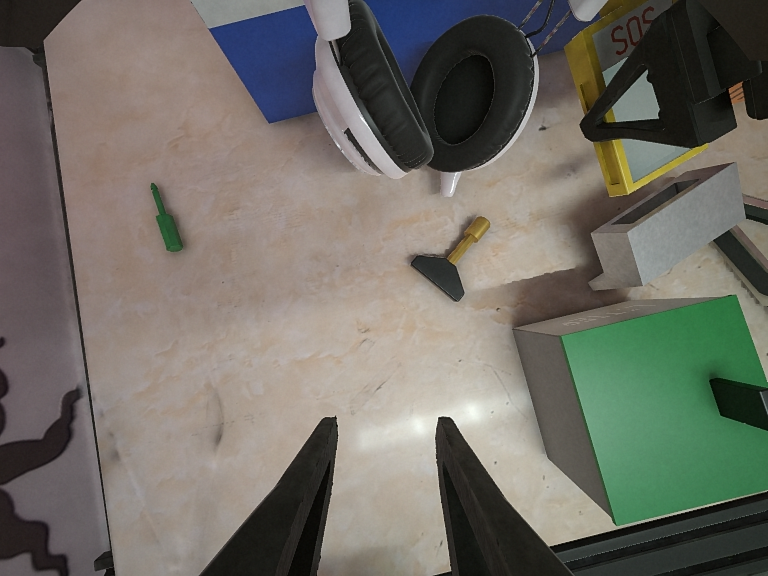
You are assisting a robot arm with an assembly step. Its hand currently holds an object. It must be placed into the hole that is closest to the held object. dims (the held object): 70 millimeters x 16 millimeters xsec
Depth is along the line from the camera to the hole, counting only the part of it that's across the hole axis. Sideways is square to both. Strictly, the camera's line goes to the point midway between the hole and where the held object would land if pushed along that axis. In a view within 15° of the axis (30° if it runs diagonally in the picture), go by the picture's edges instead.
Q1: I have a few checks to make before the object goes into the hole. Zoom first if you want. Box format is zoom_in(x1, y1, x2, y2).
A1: zoom_in(478, 0, 768, 290)
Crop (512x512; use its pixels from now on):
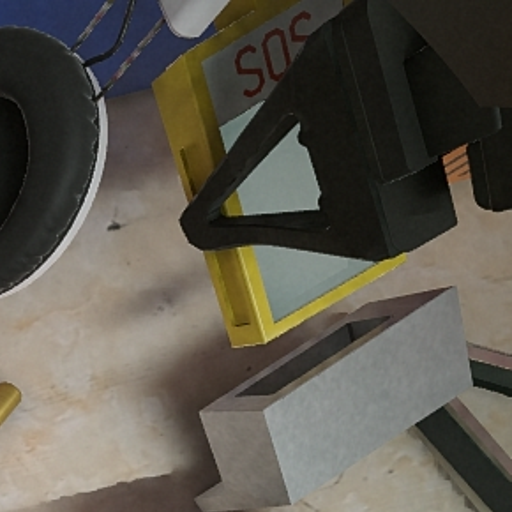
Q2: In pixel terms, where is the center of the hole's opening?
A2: (312, 357)
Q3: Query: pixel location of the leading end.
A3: (315, 306)
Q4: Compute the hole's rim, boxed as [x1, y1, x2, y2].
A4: [232, 314, 396, 397]
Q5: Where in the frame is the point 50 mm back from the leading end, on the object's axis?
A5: (288, 197)
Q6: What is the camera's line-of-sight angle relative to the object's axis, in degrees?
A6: 75°
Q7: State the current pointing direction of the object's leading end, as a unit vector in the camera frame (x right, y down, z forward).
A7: [0.50, 0.83, 0.24]
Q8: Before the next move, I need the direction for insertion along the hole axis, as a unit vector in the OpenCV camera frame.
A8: [0.51, 0.82, 0.25]
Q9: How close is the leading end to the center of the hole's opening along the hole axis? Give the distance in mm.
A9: 23 mm
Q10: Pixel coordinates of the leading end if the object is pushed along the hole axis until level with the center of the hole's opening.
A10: (327, 352)
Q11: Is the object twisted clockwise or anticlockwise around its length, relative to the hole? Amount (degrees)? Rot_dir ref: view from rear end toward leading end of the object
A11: Clockwise, 4°
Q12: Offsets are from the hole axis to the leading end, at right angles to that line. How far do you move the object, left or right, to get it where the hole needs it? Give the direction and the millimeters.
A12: 5 mm left
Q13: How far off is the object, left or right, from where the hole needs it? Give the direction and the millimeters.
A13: 5 mm right
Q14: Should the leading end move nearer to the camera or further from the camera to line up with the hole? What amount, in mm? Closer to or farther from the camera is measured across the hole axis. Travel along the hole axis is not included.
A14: Unclear from this view: somewhere between 5 mm nearer and 6 mm further. I'd look again from closer, or from another side.
